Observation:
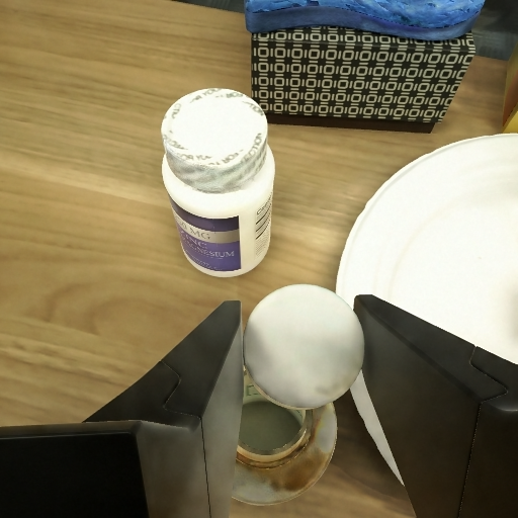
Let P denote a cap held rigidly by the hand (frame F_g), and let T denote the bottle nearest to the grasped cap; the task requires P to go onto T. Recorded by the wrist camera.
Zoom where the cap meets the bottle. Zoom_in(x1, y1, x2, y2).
zoom_in(140, 248, 410, 518)
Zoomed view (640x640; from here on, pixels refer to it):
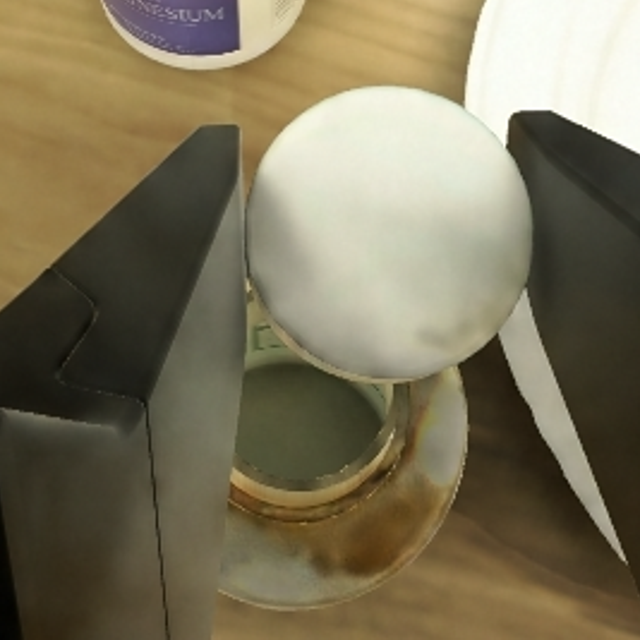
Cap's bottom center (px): (379, 239)
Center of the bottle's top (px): (299, 380)
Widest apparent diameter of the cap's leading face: 280 px
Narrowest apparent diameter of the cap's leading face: 272 px
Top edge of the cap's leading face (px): (376, 104)
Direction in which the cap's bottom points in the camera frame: [0.00, 0.28, 0.96]
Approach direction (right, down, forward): [-0.01, 0.47, 0.88]
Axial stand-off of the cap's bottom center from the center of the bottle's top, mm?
Hard to tell from nearly end-on: probably 4 to 17 mm. A side view would settle it.
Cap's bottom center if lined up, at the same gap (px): (302, 356)
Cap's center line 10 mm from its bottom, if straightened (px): (388, 206)
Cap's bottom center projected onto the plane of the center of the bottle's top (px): (370, 271)
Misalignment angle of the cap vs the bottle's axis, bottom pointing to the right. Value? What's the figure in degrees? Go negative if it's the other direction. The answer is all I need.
0.7
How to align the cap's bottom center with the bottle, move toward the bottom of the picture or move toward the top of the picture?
Down
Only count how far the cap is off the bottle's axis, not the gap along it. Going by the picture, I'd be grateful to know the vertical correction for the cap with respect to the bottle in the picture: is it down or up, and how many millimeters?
Down, 11 mm
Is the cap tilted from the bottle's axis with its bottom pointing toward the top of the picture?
Yes
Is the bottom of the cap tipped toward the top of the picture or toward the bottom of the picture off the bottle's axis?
Up
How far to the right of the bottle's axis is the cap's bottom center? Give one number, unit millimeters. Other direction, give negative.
8
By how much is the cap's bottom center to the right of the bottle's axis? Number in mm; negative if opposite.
8
